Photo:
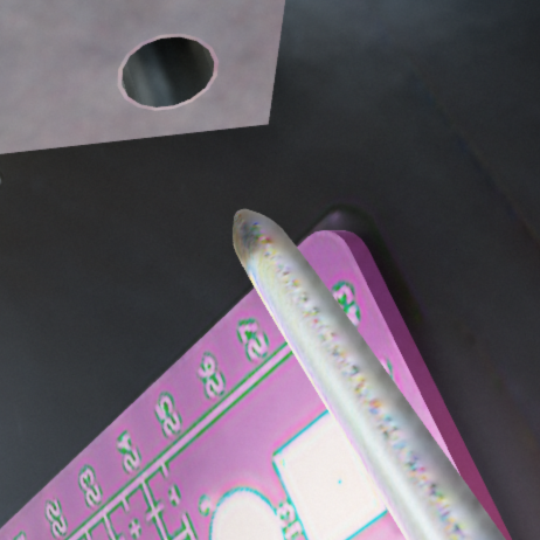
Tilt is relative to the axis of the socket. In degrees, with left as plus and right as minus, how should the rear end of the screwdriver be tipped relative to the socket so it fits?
+6°
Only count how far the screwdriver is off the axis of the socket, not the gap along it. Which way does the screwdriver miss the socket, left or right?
right
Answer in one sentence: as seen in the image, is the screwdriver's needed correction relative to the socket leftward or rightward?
Its needed correction is leftward.
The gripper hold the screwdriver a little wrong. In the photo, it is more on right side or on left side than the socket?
Right side
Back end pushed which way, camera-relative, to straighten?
Away from the camera.
